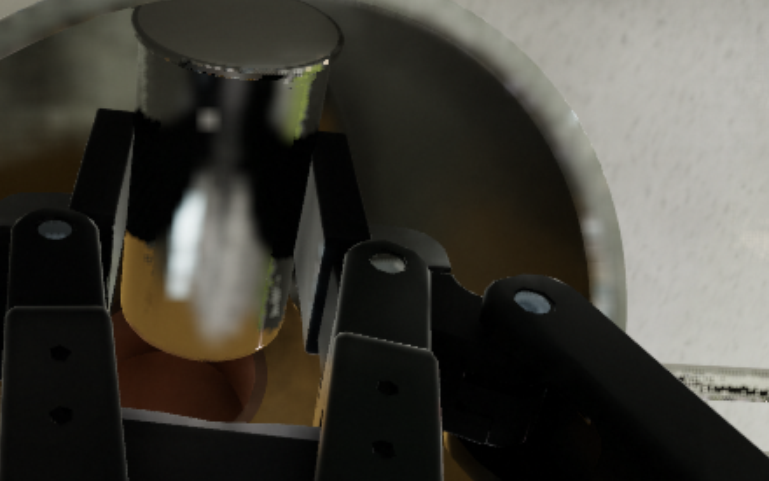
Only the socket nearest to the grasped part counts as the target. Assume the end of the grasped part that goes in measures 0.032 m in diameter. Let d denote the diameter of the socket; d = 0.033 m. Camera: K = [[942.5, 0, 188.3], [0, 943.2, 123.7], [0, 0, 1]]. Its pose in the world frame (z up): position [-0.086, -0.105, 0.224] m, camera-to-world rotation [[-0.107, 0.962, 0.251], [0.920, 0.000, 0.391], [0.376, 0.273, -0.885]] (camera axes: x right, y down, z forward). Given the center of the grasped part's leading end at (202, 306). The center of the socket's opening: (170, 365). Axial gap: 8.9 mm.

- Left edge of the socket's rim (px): (86, 356)
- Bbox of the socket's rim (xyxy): [85, 298, 254, 443]
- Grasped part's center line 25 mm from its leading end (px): (215, 200)
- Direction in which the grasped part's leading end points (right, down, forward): [-0.09, 0.87, 0.49]
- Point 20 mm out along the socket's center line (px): (176, 302)

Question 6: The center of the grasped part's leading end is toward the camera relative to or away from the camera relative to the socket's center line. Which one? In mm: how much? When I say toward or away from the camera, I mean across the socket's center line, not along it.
8.3 mm away

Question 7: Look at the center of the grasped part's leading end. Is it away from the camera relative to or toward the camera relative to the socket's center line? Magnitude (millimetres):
8.3 mm away

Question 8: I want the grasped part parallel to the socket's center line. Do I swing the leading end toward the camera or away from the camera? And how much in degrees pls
12° away

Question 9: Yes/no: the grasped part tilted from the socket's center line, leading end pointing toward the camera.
Yes

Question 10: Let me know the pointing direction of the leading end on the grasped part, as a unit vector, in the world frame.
[0.97, 0.11, -0.23]
